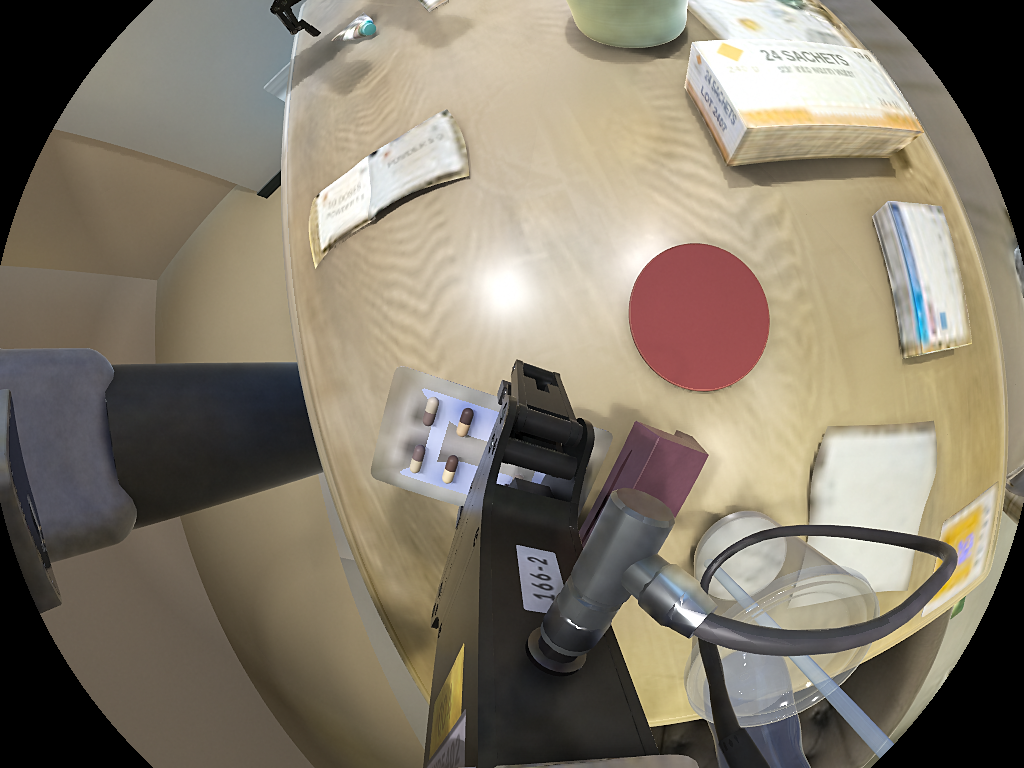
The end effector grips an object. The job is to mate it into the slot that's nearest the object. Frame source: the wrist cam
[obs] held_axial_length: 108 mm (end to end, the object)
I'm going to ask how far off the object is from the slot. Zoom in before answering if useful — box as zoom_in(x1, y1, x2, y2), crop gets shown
zoom_in(310, 310, 670, 670)
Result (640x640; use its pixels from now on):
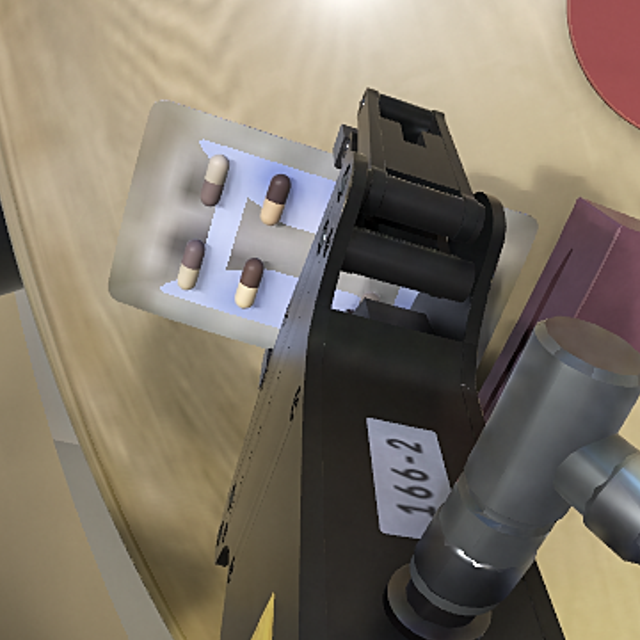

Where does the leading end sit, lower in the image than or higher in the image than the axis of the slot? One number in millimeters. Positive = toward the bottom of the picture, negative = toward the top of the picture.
-6.9

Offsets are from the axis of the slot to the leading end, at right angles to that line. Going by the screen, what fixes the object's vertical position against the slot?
Bring it lower

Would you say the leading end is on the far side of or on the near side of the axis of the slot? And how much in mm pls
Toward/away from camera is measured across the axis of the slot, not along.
Far side, 9.6 mm

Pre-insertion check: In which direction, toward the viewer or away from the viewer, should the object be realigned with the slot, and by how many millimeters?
Toward the viewer, 9.6 mm

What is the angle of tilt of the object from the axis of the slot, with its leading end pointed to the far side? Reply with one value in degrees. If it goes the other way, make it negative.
-7.0

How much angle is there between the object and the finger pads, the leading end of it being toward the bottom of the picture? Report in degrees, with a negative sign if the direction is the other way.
-0.1
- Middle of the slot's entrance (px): x=522, y=343
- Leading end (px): x=502, y=312
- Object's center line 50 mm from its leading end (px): x=334, y=267
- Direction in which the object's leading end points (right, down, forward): [0.94, 0.31, 0.12]
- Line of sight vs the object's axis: 66.3°
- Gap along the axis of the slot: 2.9 mm
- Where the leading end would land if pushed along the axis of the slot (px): x=510, y=315
